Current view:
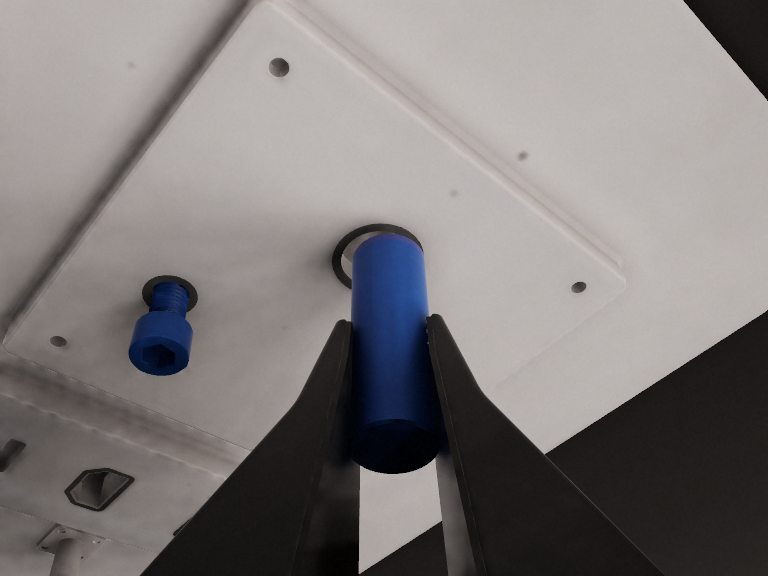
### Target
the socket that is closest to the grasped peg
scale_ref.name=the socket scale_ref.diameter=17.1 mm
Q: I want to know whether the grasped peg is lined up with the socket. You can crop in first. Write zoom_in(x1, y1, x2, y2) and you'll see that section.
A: zoom_in(190, 130, 590, 530)
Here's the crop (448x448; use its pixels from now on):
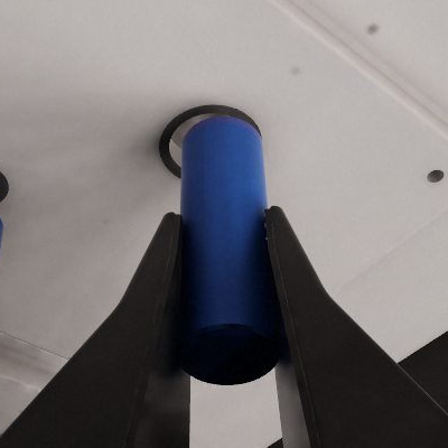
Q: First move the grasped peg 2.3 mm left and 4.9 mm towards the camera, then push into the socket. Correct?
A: No. That move goes the wrong way. Swing the grasped peg's back end 4 degrees right, pivoting on its leading end. Move the grasped peg 2.3 mm left and 4.9 mm away from the camera. Then slide it straight in.
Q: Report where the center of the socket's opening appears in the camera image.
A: [210, 146]
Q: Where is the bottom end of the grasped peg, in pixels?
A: [222, 146]
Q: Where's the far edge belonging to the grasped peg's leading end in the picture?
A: [226, 175]
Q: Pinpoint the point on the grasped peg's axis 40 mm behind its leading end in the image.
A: [226, 309]
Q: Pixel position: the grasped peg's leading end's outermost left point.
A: [182, 149]
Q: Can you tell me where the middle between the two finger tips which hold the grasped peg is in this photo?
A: [228, 239]
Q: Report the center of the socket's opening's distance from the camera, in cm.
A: 16.7 cm
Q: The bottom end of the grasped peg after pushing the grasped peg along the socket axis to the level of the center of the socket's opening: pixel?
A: [219, 126]
